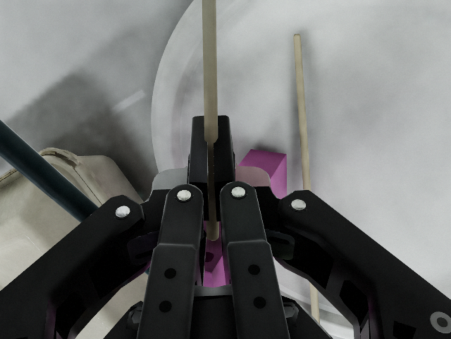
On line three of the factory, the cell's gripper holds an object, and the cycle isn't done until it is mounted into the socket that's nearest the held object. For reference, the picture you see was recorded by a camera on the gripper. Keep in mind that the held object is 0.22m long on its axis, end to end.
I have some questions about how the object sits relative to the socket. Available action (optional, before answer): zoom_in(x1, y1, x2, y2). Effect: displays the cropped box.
zoom_in(150, 170, 260, 280)
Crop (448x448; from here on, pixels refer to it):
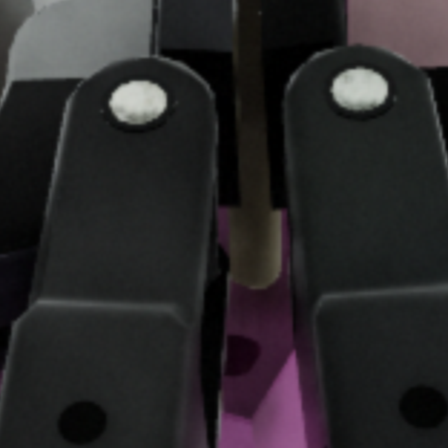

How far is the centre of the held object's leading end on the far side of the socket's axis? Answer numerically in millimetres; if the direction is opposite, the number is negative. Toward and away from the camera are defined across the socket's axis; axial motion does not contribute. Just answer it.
9.0

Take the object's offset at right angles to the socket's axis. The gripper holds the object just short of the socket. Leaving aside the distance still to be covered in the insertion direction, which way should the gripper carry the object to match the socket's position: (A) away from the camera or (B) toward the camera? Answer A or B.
B

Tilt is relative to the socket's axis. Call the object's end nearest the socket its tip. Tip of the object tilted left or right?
Left

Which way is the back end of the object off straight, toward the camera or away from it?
Away from the camera, by 10°.

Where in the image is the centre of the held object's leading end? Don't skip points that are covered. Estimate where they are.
(255, 278)

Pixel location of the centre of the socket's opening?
(230, 355)

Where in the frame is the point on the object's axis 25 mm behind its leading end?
(251, 44)

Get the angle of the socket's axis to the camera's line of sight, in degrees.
47°

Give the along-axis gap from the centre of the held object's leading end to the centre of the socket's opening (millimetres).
1.2 mm

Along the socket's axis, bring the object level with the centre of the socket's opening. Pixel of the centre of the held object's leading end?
(256, 287)

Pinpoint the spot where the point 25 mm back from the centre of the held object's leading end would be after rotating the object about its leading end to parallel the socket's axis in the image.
(228, 68)

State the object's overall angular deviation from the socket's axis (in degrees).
12°
